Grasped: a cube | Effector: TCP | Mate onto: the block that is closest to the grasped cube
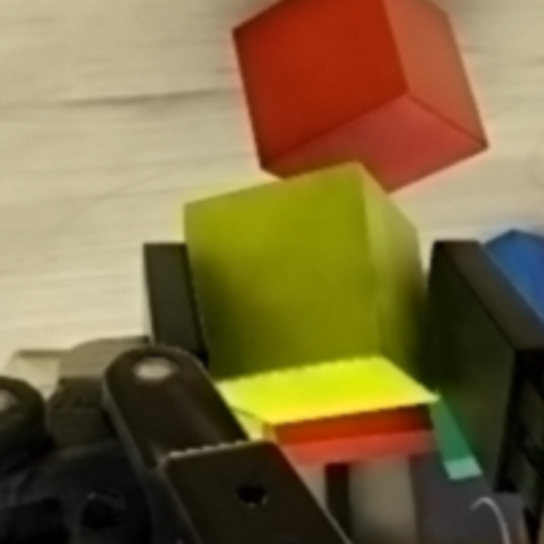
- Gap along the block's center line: 12.1 mm
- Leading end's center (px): [303, 215]
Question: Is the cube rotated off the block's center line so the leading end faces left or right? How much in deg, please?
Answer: Right, 7°
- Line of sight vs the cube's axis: 67°
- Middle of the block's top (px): [376, 160]
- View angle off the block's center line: 65°
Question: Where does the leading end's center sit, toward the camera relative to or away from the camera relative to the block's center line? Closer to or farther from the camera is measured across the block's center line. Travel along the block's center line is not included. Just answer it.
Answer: Toward
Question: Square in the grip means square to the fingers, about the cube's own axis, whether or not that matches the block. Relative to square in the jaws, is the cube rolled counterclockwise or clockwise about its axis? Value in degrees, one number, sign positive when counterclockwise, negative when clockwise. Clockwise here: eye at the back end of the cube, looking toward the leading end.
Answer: 31
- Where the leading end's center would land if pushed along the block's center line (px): [288, 149]
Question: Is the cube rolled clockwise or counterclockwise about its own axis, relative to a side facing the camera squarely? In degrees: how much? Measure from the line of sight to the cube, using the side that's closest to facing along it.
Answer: Counterclockwise, 20°
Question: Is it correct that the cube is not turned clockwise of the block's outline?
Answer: No
